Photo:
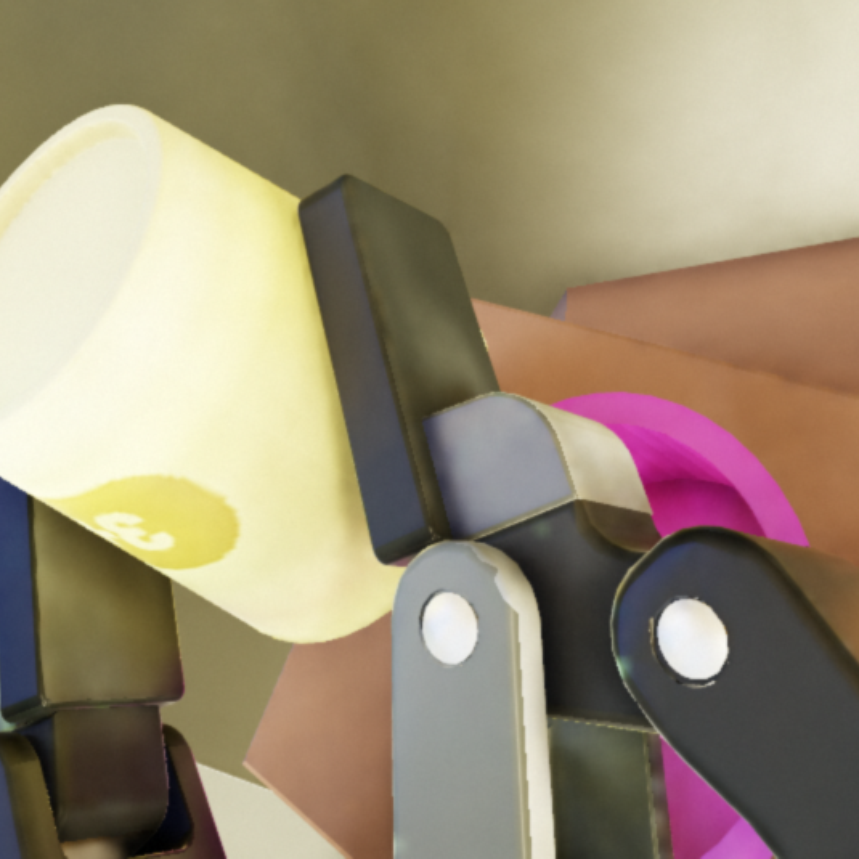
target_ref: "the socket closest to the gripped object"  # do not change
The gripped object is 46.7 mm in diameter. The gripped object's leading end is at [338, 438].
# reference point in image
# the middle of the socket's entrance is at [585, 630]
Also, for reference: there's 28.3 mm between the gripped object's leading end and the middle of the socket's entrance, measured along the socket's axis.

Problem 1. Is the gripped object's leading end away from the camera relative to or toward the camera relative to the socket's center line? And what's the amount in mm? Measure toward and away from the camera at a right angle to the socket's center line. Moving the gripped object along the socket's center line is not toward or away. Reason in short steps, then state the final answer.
Leading end at [338, 438], socket at [585, 630]
Gap along the axis ≈ 28.3 mm
Pushed straight in, it lands at [472, 510]
Its miss has a component of 149.0 px away from the camera
Scale that way ≈ 6.52 px/mm
Offset = 149.0 / 6.52 = 22.9 mm
Final answer: 22.9 mm away

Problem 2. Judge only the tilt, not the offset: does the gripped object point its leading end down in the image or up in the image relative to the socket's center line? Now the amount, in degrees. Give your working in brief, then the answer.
Leading end at [338, 438]
30 mm back along its center line: [165, 336]
If it were straight, that would be at [162, 342]
The difference has a component of 6.8 px up in the image
At about 9.37 px/mm, that's 6.8 / 9.37 = 0.7 mm
Its tail end leans asin(0.7 / 30) = 1° that way, so its leading end points down in the image
Final answer: 1° down
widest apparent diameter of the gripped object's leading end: 394 px
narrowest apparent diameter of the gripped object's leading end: 259 px
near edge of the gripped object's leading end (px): [471, 502]
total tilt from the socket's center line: 1°
